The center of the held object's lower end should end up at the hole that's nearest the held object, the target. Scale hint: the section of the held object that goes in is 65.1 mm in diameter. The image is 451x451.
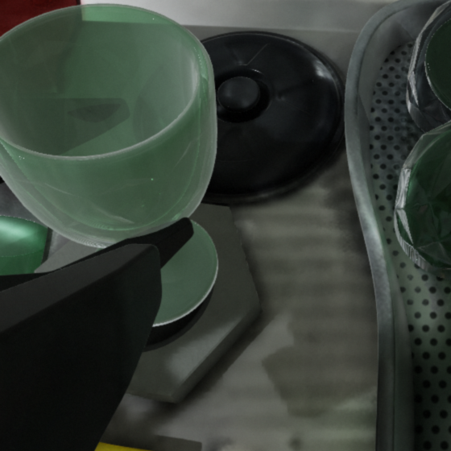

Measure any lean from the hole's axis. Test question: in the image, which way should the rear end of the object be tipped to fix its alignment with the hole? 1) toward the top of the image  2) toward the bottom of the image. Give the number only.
2

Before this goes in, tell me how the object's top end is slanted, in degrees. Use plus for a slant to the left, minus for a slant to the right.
-5°

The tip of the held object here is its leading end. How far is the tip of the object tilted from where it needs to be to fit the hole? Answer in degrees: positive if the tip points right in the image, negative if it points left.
-5°

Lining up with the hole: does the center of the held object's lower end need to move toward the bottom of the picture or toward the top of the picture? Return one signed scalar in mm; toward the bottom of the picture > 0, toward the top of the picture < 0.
3.9
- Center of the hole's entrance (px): (145, 285)
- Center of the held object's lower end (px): (155, 269)
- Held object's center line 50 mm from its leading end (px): (140, 222)
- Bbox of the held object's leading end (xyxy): [90, 218, 218, 326]
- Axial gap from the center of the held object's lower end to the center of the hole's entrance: 13.7 mm
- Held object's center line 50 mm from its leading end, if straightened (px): (128, 228)
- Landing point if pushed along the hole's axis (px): (162, 279)
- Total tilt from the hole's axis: 7°
